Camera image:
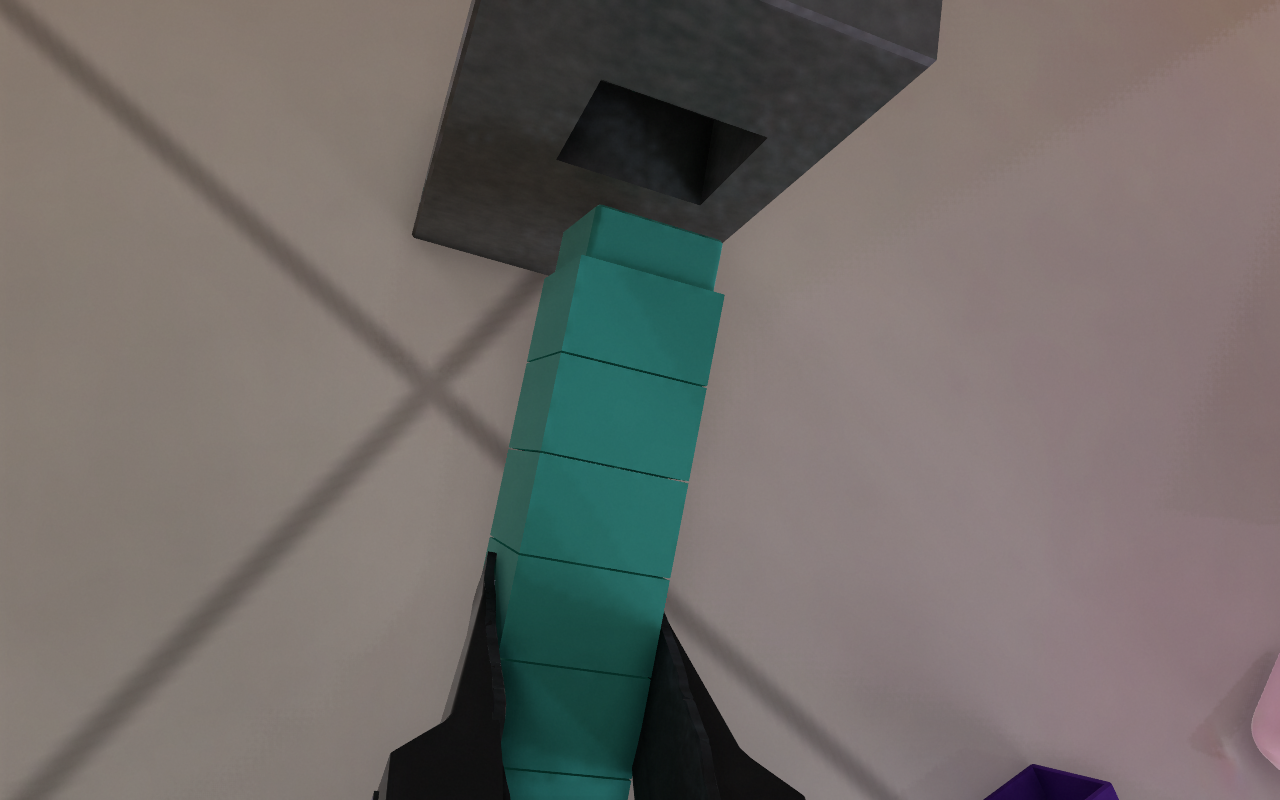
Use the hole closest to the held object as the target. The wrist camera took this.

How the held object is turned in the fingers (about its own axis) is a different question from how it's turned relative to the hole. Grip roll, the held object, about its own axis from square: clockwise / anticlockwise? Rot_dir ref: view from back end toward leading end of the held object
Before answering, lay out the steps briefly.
Across its leading end, its midline runs from x=579, y=217 to x=699, y=252
Square in the fingers, that would run from x=578, y=218 to x=699, y=252
So it's rolled about 2° clockwise
Answer: Clockwise
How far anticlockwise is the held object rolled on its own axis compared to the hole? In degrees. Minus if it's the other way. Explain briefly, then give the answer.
Across its leading end, its midline runs from x=579, y=217 to x=699, y=252
Matched to the hole, that would run from x=578, y=218 to x=700, y=252
So it's rolled about 2° clockwise
Answer: -2
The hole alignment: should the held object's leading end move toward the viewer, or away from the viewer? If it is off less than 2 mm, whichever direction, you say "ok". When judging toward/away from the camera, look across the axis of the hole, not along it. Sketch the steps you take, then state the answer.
Leading end at x=640, y=235, hole at x=655, y=149
Gap along the axis ≈ 8.8 mm
Pushed straight in, it lands at x=650, y=181
Its miss has a component of 32.2 px away from the viewer
Scale that way ≈ 3.5 px/mm
Offset = 32.2 / 3.5 = 9.2 mm
Answer: Toward
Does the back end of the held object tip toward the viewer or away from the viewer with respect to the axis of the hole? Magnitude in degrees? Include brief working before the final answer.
If it were straight, the held object would be seen about 66° from end-on
It's seen about 75° from end-on
Its back end leans 75 - 66 = 9° away from the viewer, so its leading end points toward the viewer
Answer: Away, 9 deg
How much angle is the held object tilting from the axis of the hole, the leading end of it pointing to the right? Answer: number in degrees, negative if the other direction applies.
1
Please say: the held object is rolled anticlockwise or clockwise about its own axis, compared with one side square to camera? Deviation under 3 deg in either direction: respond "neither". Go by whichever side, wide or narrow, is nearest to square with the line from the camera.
Clockwise
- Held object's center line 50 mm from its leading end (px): x=570, y=582
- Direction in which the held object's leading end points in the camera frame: [0.19, -0.98, 0.10]
